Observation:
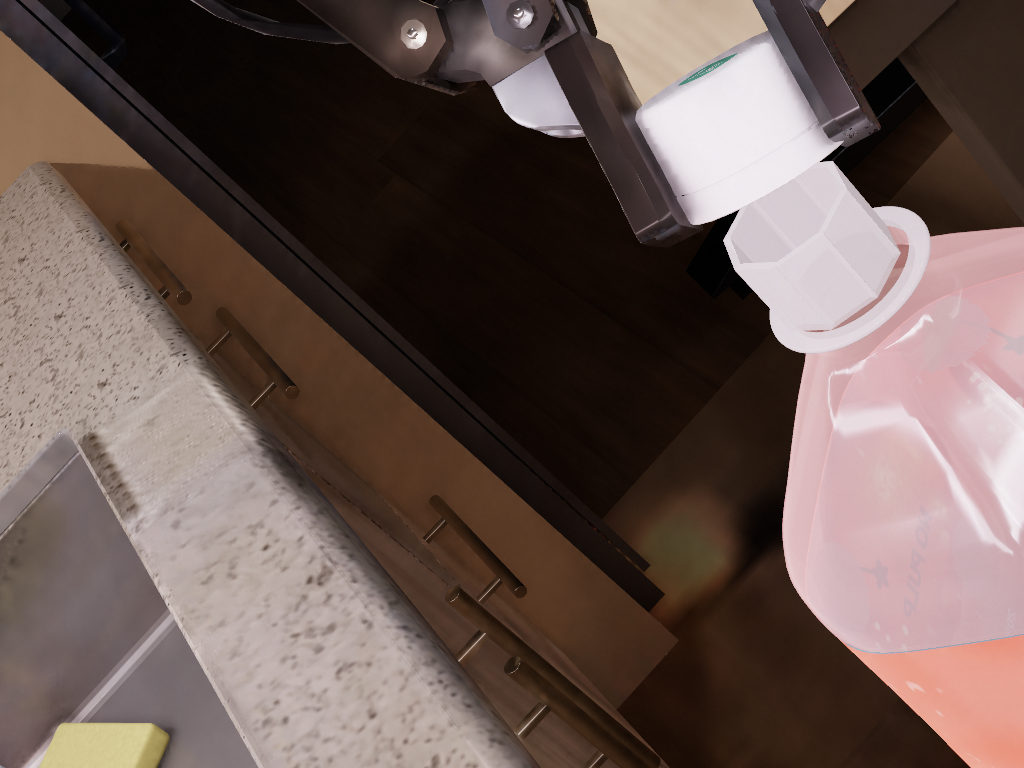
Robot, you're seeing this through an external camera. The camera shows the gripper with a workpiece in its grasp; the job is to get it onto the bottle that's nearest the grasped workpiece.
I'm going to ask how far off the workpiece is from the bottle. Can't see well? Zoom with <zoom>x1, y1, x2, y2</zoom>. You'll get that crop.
<zoom>630, 30, 960, 360</zoom>
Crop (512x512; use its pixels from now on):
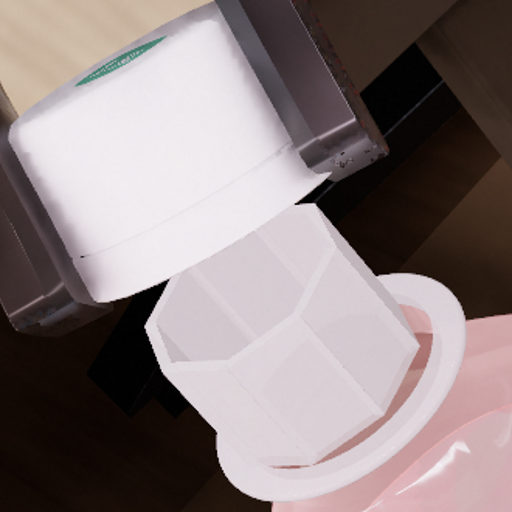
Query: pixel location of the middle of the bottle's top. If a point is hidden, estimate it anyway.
[238, 287]
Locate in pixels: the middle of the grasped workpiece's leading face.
[216, 230]
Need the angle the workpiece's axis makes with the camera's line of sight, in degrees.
80.4 degrees
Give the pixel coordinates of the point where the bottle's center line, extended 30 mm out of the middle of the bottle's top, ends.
[83, 111]
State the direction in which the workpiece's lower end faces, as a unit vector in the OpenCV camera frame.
[0.52, 0.83, 0.19]
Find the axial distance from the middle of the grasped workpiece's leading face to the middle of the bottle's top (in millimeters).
7.4 mm
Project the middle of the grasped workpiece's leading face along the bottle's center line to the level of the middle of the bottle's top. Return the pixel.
[253, 272]
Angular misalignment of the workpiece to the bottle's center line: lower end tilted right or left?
left
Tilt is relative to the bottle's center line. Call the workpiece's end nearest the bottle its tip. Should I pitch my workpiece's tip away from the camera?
Yes.
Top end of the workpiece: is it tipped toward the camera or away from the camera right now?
away
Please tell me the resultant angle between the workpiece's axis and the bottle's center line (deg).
24.3 degrees
